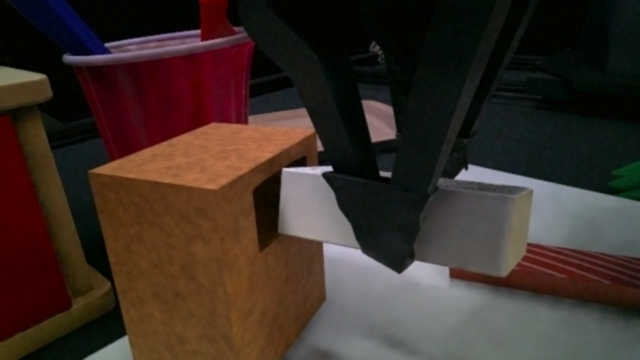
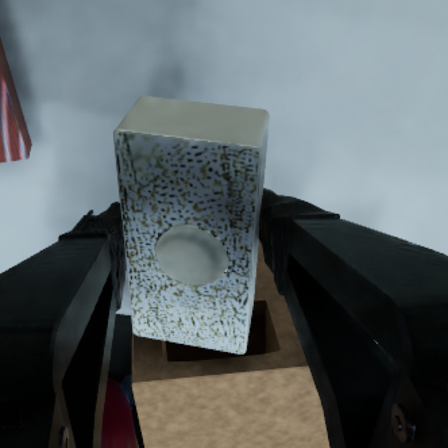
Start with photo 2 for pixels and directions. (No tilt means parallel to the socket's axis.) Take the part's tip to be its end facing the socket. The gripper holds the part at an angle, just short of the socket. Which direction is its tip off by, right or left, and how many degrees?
Left, 4 degrees
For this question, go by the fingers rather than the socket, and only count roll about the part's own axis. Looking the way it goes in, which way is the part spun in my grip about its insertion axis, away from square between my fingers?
Clockwise
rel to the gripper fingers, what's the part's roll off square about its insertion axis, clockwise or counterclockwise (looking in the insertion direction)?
clockwise
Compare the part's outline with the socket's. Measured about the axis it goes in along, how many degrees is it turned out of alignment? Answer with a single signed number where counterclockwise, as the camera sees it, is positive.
-17 degrees
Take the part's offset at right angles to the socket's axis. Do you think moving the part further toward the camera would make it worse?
No
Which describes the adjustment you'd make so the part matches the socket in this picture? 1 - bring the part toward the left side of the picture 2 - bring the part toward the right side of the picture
2
